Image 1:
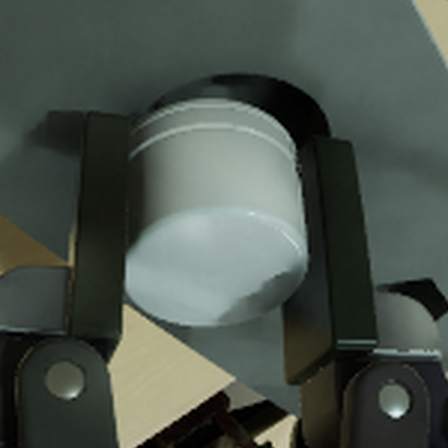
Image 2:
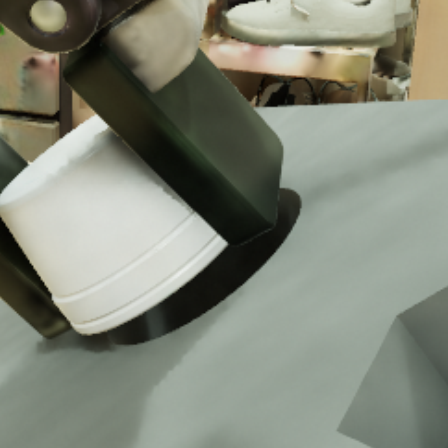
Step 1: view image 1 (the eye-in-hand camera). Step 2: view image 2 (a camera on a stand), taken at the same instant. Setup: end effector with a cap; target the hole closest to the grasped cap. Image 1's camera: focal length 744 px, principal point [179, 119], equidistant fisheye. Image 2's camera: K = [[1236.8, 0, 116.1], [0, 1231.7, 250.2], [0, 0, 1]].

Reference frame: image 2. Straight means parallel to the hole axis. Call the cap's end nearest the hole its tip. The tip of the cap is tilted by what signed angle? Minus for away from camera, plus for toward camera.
+3°
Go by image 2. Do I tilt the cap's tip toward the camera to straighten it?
No.
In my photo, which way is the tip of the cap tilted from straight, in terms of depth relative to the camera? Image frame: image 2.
Toward the camera
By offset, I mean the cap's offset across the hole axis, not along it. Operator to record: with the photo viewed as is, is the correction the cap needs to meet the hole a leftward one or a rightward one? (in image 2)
Rightward
